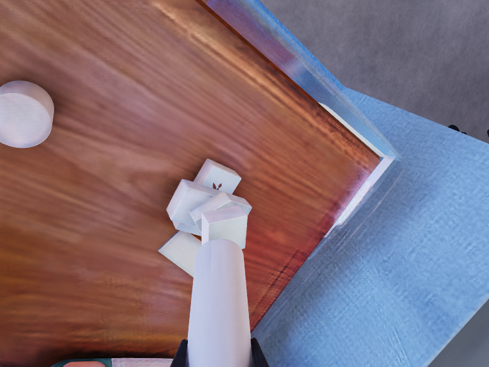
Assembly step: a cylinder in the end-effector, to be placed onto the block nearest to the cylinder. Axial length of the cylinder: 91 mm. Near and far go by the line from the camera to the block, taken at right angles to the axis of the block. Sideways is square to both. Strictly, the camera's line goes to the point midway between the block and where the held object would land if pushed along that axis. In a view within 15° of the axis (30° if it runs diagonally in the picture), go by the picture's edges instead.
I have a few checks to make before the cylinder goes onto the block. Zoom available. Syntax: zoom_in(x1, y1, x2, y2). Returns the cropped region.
zoom_in(150, 147, 370, 367)
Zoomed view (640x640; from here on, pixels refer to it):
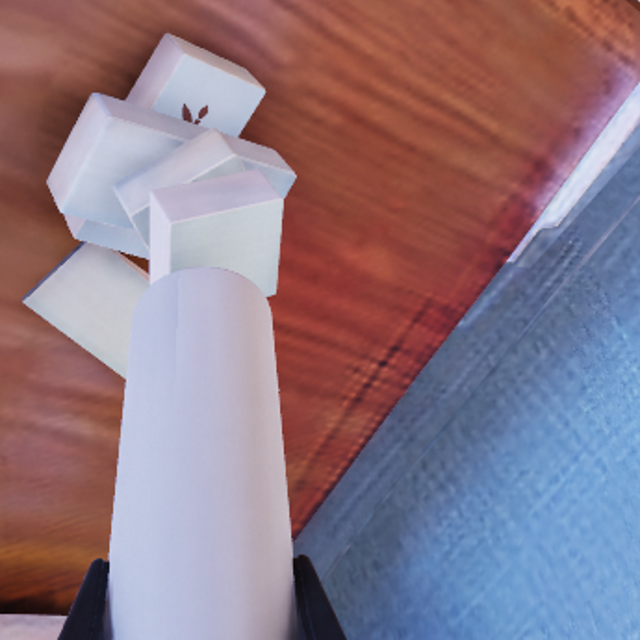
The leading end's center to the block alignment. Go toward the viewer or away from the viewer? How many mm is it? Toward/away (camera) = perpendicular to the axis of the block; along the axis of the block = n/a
away, 8.3 mm
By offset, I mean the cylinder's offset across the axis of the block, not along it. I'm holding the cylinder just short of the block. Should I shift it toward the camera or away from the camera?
I should shift it away from the camera.
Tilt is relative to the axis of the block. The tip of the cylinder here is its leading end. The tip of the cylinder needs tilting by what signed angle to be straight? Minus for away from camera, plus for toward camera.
+9°
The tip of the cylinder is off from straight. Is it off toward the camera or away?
away
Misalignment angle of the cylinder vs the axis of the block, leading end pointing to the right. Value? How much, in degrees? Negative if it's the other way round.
+19
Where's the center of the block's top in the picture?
[226, 261]
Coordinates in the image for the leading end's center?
[202, 319]
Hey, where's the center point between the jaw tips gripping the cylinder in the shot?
[207, 589]
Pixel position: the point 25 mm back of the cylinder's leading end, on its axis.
[203, 407]
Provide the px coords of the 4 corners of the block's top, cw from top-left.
[169, 223], [285, 197], [277, 295], [168, 323]
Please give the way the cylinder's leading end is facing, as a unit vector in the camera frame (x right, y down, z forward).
[-0.08, -0.49, 0.87]
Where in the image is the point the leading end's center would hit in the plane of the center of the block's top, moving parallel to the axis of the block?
[171, 266]
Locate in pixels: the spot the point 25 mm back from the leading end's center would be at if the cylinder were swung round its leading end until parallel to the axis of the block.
[248, 399]
